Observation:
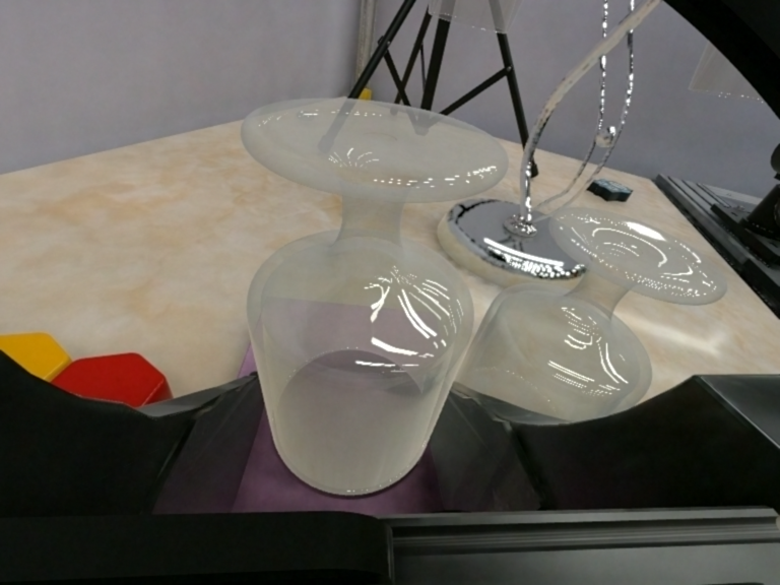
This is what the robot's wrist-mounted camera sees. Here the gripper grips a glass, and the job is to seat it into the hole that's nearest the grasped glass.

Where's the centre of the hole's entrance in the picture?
[352, 411]

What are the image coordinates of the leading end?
[353, 408]

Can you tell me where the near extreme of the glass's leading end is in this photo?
[337, 494]

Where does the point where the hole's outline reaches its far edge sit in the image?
[364, 350]

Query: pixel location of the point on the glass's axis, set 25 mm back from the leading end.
[357, 374]

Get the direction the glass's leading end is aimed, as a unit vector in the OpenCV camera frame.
[-0.12, 0.76, 0.64]

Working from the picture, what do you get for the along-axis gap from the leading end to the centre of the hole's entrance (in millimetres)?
2

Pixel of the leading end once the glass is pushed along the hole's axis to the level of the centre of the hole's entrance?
[353, 410]

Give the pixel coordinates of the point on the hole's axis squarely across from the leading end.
[353, 408]

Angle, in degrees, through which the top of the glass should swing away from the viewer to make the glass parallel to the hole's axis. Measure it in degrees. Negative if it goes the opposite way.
1

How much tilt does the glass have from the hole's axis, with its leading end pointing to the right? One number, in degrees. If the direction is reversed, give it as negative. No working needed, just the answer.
3

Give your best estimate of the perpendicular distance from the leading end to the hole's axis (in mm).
0
